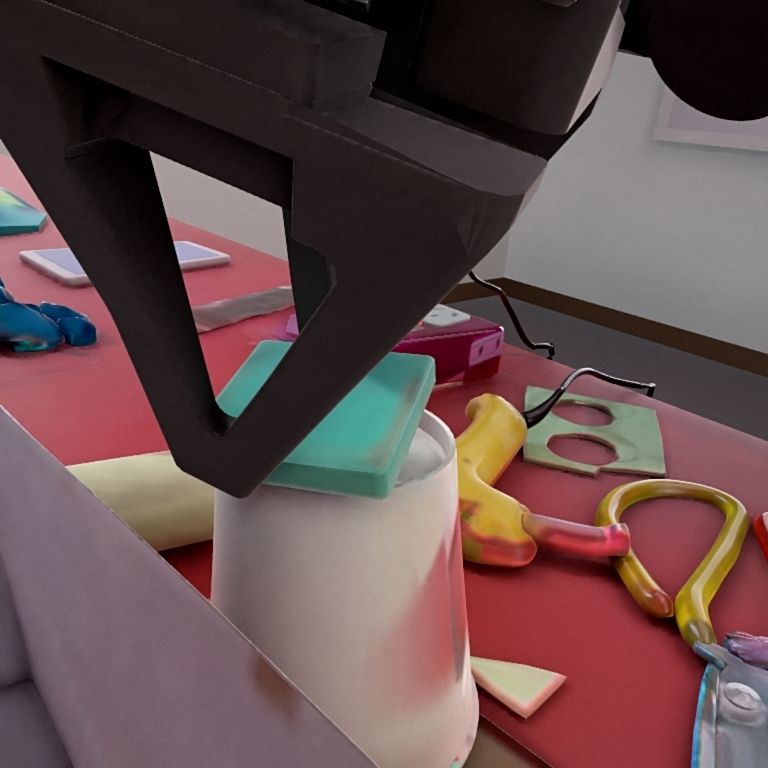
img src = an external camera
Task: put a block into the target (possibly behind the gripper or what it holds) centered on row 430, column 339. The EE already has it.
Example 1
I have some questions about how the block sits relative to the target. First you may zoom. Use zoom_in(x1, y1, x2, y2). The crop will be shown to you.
zoom_in(90, 230, 540, 680)
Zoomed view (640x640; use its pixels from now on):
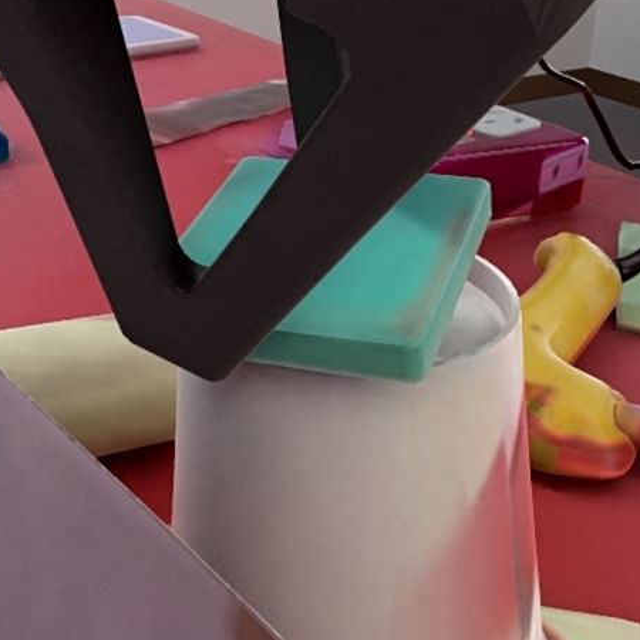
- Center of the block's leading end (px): [335, 273]
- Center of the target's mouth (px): [354, 285]
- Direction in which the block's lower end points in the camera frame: [-0.02, 0.86, 0.51]
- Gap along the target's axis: 6.8 mm
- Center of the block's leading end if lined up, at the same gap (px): [356, 246]
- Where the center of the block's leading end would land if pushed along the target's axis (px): [333, 315]
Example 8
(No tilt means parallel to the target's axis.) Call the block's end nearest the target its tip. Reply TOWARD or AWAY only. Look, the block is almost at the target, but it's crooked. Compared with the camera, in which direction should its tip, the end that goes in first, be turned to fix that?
TOWARD
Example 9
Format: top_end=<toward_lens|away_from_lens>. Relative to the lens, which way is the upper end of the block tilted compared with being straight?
top_end=toward_lens
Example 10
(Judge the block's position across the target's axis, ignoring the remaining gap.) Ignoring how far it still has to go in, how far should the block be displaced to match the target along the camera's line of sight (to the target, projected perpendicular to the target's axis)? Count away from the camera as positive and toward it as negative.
+10.5 mm
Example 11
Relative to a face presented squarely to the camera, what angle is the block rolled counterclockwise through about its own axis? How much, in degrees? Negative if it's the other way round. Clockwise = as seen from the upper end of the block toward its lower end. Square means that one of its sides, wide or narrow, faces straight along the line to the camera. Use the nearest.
-16
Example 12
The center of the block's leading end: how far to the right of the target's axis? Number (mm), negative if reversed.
-3.0
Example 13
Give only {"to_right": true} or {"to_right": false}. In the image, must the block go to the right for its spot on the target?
{"to_right": true}
